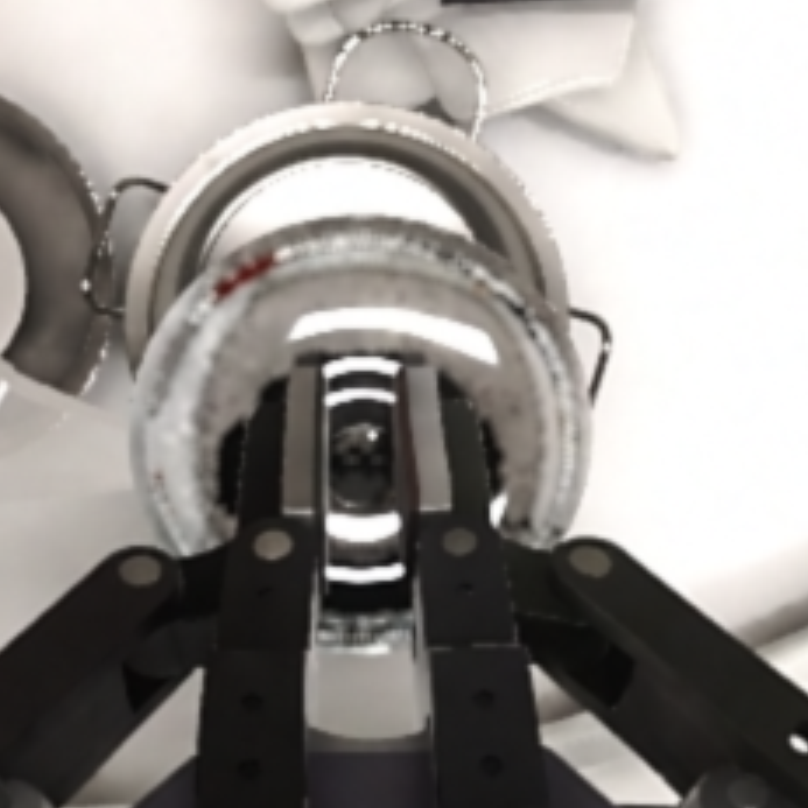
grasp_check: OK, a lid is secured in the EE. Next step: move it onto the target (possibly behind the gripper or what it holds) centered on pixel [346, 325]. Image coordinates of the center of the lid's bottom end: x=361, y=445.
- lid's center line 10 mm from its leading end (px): x=362, y=457
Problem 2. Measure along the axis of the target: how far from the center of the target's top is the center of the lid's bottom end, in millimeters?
Can't tell exactly from nearly end-on: about 10 to 32 mm. A look from the side would settle it.
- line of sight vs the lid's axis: 13.5°
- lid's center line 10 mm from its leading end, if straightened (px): x=362, y=458
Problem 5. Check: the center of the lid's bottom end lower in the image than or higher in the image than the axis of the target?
lower
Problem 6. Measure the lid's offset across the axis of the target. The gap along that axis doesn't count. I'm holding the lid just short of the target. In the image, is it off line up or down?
down
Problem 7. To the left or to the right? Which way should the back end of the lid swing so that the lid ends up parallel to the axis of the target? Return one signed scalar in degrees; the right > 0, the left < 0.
-0.1
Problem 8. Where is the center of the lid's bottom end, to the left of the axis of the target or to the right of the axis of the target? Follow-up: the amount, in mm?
2.8 mm right
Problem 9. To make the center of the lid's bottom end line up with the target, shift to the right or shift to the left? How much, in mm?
2.8 mm left
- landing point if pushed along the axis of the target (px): x=359, y=429
